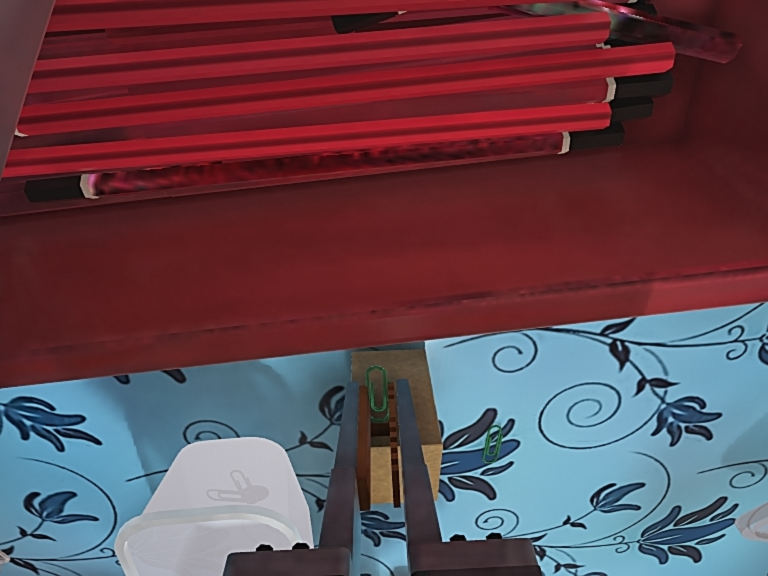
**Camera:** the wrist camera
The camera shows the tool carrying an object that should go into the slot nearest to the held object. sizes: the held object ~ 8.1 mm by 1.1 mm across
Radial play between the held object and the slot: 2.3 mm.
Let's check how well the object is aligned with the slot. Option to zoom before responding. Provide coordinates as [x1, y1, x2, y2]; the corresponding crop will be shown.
[340, 320, 460, 440]
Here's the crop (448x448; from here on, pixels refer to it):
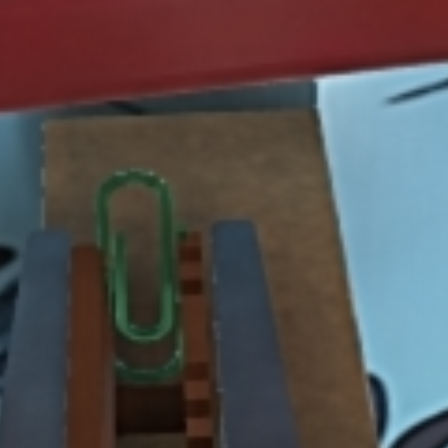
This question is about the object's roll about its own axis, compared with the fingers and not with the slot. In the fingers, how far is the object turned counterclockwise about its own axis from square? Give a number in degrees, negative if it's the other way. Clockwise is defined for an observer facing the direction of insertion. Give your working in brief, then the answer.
Across its leading end, its midline runs from (115, 381) to (176, 380)
Square in the fingers, that would run from (115, 381) to (176, 379)
So it's rolled about 1° clockwise
Final answer: -1
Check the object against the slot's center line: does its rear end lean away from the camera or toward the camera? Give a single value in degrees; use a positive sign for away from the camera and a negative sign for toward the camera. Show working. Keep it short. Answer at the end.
If it were straight, the object would be seen about 40° from end-on
It's seen about 37° from end-on
Its rear end leans 40 - 37 = 3° toward the camera, so its leading end points away from the camera
Final answer: -3
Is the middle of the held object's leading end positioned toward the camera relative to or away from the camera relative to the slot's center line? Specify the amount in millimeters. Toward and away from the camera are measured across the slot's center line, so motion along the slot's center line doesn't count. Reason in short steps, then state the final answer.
Leading end at (146, 380), slot at (150, 409)
Gap along the axis ≈ 1.9 mm
Pushed straight in, it lands at (146, 394)
Its miss has a component of 15.5 px away from the camera
Scale that way ≈ 8.26 px/mm
Offset = 15.5 / 8.26 = 1.9 mm
Final answer: Away, 1.9 mm
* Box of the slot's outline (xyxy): [83, 383, 218, 436]
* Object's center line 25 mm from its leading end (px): (142, 205)
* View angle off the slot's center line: 40°
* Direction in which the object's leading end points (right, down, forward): [0.01, 0.78, 0.62]
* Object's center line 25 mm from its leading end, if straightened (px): (144, 192)
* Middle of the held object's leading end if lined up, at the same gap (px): (150, 396)
